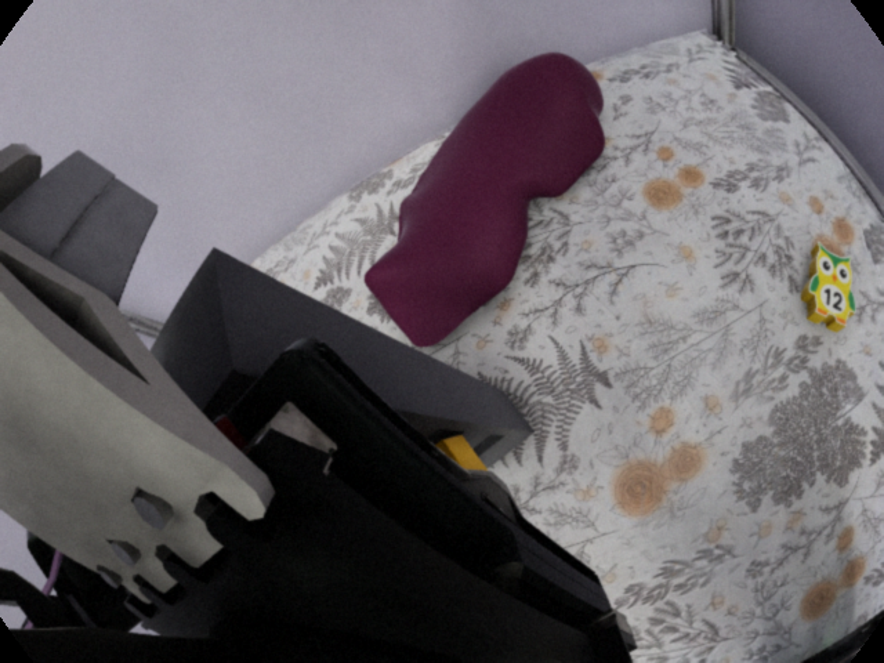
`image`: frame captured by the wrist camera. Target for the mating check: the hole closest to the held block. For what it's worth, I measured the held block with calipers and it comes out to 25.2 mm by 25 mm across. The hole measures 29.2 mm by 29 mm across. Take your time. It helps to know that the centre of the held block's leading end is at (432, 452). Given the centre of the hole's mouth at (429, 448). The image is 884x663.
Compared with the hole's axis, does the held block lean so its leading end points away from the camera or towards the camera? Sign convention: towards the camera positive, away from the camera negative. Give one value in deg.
8.3
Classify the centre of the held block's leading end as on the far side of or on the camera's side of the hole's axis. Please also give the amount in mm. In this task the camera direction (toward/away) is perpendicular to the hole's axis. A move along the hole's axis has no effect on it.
Can't tell exactly from this view: probably between 10.0 mm to the camera's side and 0.0 mm. I'd look again from closer, or from another side.
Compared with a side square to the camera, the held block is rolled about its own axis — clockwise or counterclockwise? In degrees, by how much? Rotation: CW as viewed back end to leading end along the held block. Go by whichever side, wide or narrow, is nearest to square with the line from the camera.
counterclockwise, 23.0°
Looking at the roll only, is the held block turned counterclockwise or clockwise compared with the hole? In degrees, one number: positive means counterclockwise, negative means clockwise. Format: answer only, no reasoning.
-0.2
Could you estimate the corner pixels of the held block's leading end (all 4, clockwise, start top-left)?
(399, 471), (442, 438), (461, 433), (423, 462)
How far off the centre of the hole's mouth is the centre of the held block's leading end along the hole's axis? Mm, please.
3.8 mm
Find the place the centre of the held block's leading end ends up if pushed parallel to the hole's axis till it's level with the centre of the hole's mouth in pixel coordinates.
(427, 445)
